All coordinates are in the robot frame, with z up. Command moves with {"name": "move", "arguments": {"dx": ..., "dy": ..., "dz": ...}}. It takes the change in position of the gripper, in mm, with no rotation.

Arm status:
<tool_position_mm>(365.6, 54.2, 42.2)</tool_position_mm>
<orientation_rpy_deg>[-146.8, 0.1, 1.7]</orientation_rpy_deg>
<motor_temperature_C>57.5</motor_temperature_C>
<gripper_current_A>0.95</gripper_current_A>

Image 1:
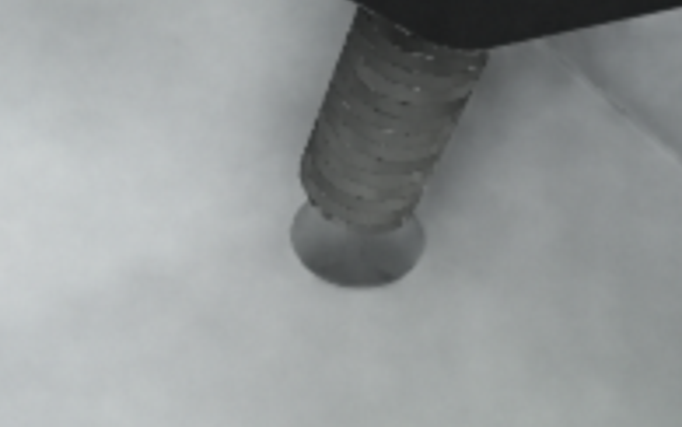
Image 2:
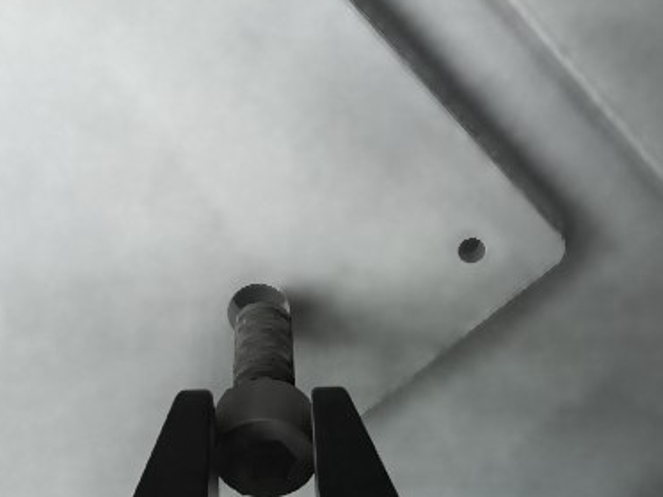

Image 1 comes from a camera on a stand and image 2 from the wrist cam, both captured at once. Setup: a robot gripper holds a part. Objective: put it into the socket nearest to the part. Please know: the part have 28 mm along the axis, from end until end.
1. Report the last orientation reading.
[-146.8, 0.1, 1.7]
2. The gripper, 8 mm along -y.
{"name": "move", "arguments": {"dx": 0.0, "dy": -8.0, "dz": 0.0}}
